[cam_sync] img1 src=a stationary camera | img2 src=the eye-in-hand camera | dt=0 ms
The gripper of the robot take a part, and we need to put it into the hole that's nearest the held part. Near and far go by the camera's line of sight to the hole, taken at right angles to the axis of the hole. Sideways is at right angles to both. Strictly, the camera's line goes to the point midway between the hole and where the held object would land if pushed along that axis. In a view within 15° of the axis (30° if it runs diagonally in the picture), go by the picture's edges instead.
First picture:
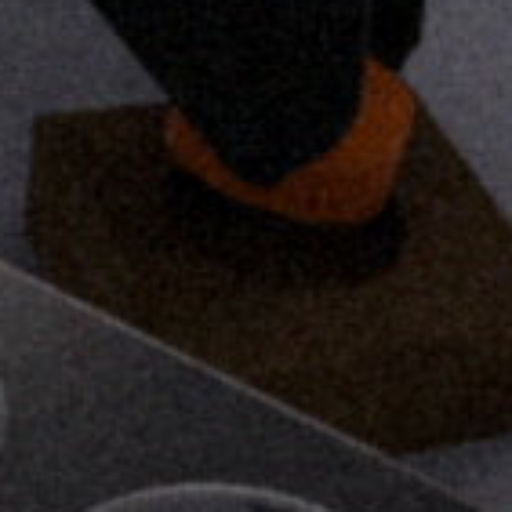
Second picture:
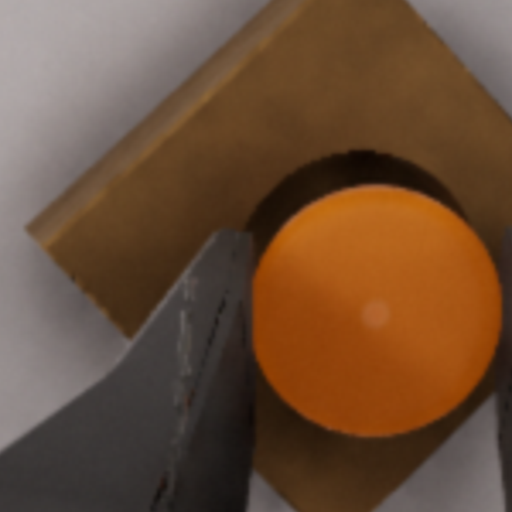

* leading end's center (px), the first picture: x=275, y=168
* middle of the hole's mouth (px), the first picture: x=287, y=211
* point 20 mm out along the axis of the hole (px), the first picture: x=320, y=37
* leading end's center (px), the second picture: x=373, y=304
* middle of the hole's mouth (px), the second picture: x=357, y=277
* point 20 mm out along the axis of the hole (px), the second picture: x=430, y=309
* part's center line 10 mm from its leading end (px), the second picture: x=375, y=313
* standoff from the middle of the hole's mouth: 4.5 mm
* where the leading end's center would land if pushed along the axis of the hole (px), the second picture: x=359, y=297
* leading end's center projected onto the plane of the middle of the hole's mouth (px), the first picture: x=268, y=205
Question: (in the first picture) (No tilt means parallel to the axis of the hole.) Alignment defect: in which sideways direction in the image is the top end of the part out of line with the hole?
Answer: Right
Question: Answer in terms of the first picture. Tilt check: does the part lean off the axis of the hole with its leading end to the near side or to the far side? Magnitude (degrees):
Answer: 15 degrees to the near side
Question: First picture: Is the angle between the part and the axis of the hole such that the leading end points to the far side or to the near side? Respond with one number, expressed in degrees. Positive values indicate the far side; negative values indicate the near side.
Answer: -15
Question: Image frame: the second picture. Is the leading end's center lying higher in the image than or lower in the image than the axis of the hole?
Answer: lower
